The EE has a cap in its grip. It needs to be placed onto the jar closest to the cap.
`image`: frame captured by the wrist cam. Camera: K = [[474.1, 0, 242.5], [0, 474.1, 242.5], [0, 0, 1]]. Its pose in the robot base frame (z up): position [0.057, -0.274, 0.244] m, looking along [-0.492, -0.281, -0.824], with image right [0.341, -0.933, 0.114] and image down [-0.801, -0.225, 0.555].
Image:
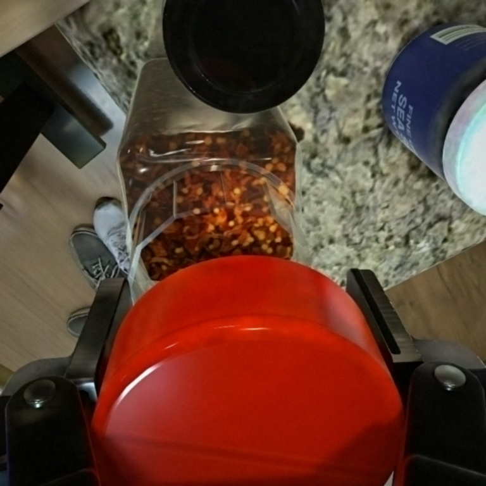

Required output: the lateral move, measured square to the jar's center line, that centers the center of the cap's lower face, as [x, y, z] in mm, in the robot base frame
[-1.0, 2.1, 0.0]

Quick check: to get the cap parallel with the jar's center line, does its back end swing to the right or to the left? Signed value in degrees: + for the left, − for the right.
-3.0

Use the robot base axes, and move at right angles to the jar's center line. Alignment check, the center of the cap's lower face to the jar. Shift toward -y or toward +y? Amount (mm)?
+y, 2.1 mm

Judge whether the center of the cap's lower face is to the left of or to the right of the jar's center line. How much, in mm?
right, 2.3 mm

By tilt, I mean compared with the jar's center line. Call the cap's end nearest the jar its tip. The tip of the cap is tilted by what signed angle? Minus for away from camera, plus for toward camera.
-8.2°

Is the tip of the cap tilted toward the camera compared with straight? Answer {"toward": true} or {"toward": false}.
{"toward": false}

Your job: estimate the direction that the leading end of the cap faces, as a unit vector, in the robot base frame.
[-0.11, -0.11, -0.99]

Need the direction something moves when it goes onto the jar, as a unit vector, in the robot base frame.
[0.00, 0.00, -1.00]

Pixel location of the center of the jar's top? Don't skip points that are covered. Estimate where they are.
(222, 284)

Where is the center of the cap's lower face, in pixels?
(243, 370)

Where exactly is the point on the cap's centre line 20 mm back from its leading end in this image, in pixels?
(249, 446)

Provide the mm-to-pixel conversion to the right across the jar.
3.7

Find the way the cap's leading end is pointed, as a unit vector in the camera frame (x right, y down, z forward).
[-0.05, -0.44, 0.90]

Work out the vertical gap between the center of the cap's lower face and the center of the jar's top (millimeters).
30.0 mm

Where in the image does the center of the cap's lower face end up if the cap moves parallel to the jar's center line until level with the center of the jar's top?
(230, 283)
